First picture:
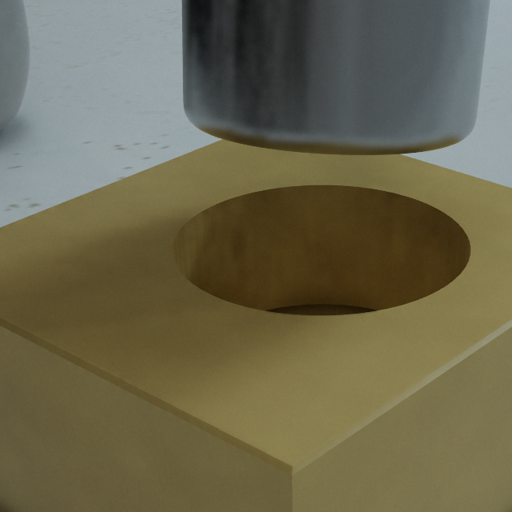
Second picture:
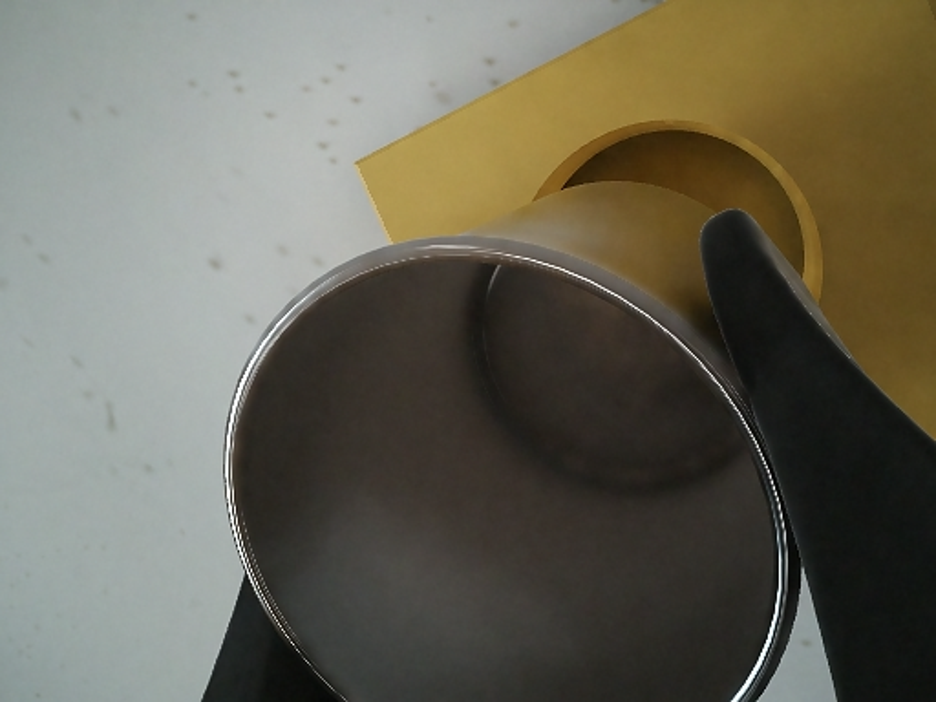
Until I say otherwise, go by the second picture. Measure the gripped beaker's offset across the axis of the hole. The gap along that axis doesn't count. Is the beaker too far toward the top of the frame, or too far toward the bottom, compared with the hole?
Too far toward the bottom
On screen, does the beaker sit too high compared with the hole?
No
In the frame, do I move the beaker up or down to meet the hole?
up
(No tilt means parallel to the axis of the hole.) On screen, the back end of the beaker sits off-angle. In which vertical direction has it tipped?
Down
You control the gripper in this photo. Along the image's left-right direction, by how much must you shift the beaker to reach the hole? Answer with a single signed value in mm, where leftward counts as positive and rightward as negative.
-7.0 mm
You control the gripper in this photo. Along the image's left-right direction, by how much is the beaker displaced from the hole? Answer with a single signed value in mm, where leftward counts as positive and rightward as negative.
+7.0 mm
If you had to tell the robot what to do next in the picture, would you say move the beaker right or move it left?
I'd say move it right.
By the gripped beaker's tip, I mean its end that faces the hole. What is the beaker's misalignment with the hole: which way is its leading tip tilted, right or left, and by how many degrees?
Right, 6.8 degrees
